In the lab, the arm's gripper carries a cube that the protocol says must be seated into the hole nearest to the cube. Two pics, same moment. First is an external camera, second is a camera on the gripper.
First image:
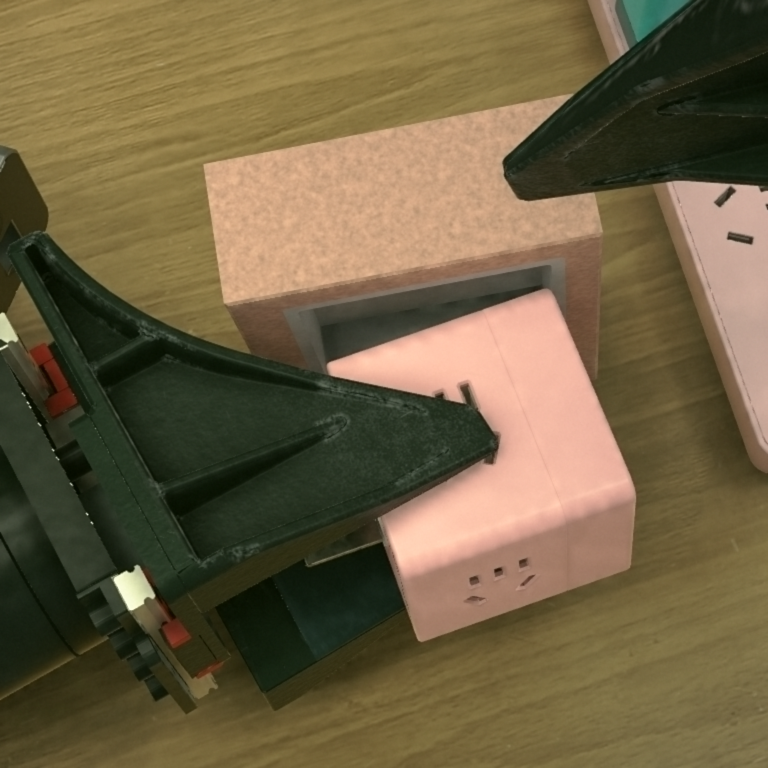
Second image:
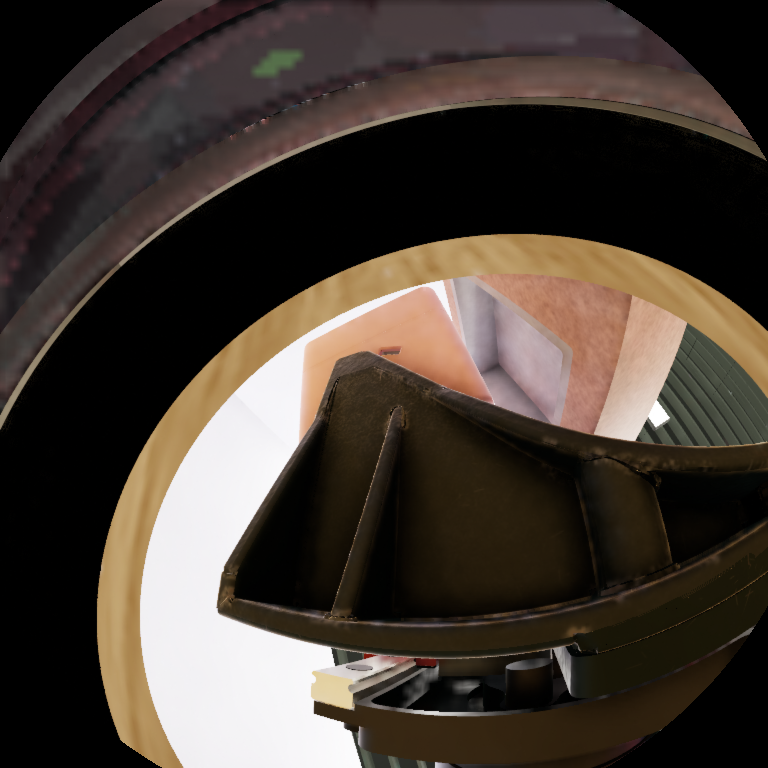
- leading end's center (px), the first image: x=443, y=368
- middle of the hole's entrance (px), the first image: x=433, y=328
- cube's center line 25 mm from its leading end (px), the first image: x=476, y=452
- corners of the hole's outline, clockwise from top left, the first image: x=297, y=311, x=551, y=264, x=554, y=342, x=329, y=384
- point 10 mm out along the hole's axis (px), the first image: x=439, y=364
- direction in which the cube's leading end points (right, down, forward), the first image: [-0.32, -0.85, 0.41]
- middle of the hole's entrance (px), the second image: x=501, y=369
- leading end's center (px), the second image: x=475, y=380
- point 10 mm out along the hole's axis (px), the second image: x=479, y=380
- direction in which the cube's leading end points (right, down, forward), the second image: [0.89, -0.39, -0.21]
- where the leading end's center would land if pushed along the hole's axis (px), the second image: x=500, y=368
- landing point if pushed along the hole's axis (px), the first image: x=436, y=327
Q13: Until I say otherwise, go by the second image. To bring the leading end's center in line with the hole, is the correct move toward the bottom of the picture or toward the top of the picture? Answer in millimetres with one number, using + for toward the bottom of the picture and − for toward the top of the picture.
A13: 0.6
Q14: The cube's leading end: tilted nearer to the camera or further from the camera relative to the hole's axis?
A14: nearer
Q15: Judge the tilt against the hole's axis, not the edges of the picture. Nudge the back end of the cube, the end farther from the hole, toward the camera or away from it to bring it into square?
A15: Toward the camera
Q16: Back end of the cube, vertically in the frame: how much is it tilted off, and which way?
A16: 3°, up
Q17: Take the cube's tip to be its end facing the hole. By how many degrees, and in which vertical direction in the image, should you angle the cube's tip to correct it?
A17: 3° up
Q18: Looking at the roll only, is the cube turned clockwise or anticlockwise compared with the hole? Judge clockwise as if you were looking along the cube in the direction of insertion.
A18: clockwise
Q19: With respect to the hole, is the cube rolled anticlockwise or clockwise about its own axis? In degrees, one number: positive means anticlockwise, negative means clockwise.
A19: -2
